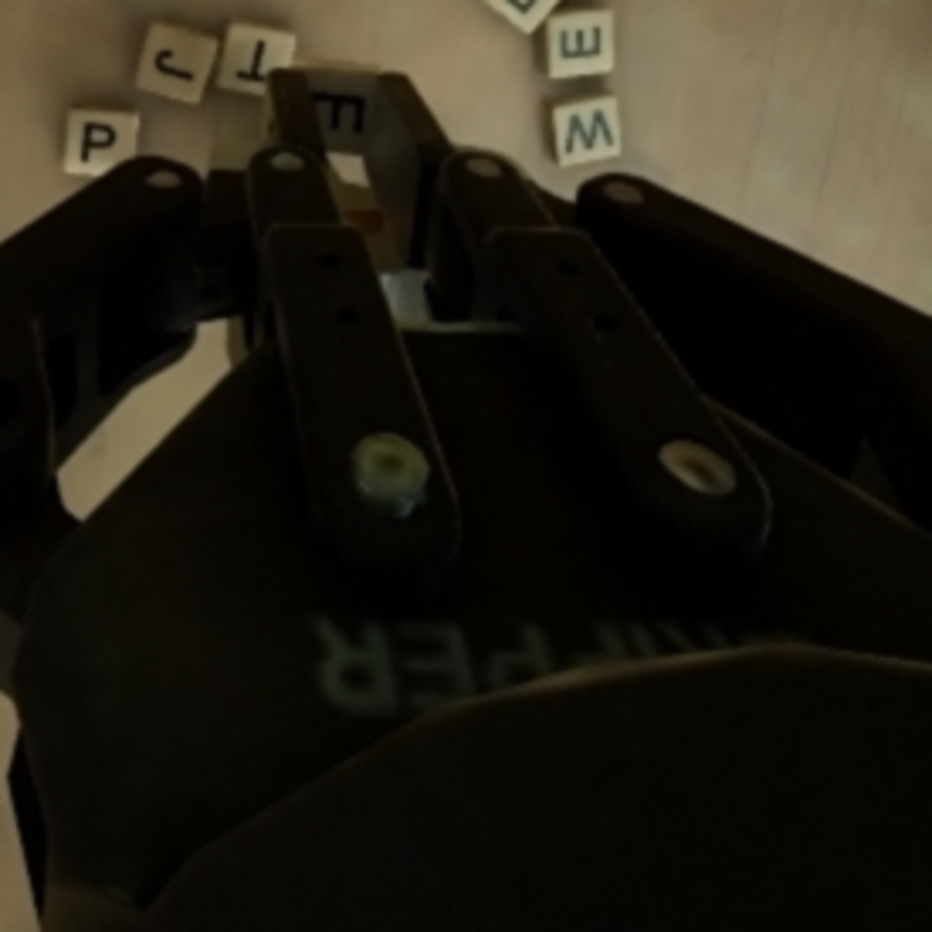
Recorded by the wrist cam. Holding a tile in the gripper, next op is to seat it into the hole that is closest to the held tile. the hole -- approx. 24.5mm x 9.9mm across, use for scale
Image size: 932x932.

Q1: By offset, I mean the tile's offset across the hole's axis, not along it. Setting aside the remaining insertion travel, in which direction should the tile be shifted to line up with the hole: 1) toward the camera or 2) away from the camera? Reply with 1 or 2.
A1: 1
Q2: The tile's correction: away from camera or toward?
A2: Toward the camera.
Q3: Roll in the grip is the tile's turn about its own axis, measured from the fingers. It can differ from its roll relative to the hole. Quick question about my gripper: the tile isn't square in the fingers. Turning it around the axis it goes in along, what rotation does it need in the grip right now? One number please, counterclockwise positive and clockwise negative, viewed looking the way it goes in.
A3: 9°
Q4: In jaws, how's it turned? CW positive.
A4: +9°
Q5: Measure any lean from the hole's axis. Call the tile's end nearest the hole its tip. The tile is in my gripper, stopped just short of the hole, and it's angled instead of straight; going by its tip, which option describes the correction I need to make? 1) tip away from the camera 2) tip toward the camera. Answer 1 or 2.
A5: 2
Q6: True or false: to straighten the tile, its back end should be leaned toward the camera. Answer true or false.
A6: false
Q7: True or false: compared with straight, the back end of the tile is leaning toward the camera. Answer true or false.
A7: true
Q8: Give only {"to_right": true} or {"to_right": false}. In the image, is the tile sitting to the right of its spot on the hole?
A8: {"to_right": false}
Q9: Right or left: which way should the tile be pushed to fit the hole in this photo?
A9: It should be pushed to the right.
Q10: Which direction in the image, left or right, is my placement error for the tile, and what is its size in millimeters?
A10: Left, 2 mm
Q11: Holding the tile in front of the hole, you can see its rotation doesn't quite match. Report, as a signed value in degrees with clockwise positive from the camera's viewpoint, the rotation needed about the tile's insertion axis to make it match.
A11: -12 degrees
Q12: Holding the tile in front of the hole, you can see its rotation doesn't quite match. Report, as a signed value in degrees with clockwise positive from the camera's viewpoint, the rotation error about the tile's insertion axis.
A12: +12 degrees
